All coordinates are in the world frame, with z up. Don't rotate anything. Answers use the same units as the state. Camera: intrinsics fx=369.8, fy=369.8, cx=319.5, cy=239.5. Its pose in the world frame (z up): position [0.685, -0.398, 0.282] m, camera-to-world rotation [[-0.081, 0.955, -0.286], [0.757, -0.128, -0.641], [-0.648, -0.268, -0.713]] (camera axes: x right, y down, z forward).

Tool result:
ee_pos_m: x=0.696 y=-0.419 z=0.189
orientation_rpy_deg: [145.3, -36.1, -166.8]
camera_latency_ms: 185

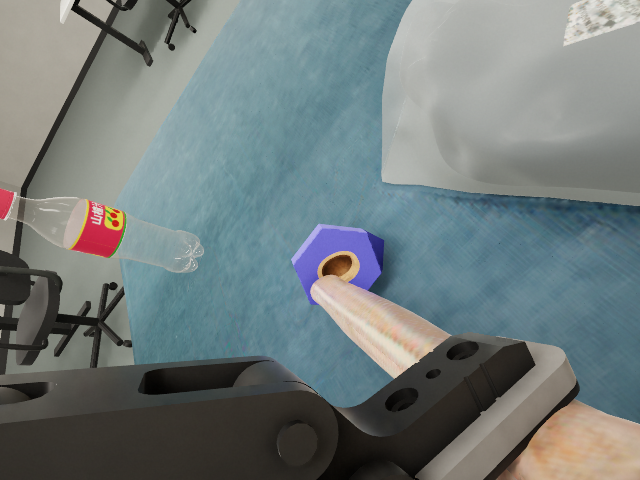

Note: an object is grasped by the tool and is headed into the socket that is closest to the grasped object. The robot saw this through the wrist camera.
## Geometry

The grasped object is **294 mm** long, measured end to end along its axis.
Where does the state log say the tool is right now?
x=0.696 y=-0.419 z=0.189
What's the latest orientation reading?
[145.3, -36.1, -166.8]
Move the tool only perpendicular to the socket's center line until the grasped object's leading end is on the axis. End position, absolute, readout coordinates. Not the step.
x=0.681 y=-0.408 z=0.187
